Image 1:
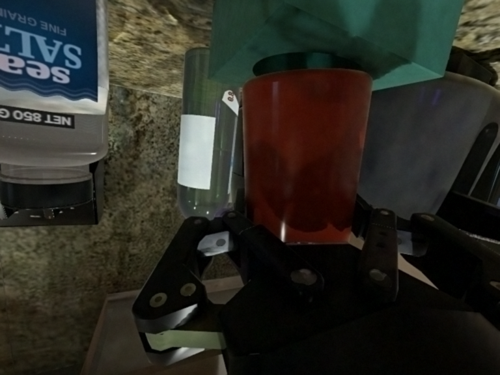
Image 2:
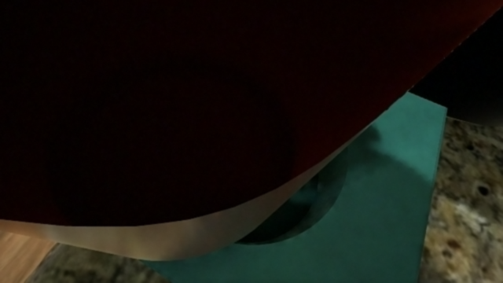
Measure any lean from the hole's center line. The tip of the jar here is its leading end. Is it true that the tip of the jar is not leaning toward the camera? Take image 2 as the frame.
No
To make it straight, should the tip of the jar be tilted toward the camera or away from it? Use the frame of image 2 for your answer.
The tip should be tilted 5.4° away from the camera.
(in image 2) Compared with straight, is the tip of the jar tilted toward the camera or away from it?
The tip is tilted 5.4° toward the camera.
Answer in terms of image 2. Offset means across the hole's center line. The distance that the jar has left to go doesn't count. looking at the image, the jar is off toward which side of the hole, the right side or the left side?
the left side
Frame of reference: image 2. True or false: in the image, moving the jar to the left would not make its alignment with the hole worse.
False
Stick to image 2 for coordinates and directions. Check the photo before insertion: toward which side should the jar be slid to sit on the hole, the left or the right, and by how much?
The right, 23 mm
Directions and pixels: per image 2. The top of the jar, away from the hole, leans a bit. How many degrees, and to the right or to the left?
9.4° to the right
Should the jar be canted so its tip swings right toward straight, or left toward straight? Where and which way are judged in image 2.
Right
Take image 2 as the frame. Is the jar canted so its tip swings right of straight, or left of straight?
Left
